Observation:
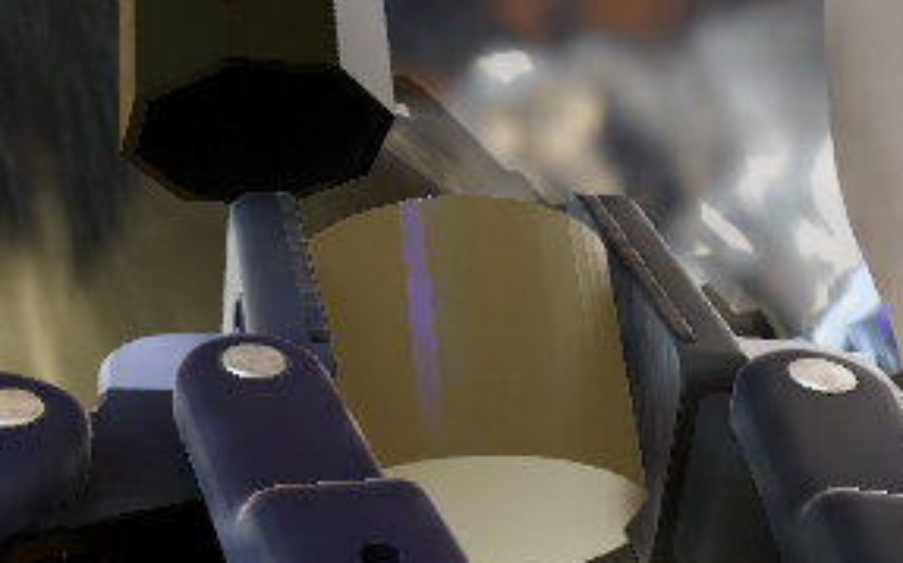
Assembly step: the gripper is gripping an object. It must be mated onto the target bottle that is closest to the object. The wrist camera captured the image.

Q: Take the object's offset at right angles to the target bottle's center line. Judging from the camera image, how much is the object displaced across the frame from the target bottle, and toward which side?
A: 16.5 mm toward the right
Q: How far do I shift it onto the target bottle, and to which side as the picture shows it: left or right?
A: 16.5 mm to the left
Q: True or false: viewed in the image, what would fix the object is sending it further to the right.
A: False
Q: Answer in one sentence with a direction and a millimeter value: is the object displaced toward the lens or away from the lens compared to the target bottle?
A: It is displaced 15.1 mm away from the lens.
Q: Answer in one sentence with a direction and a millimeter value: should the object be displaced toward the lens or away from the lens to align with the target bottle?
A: It should be displaced 15.1 mm toward the lens.
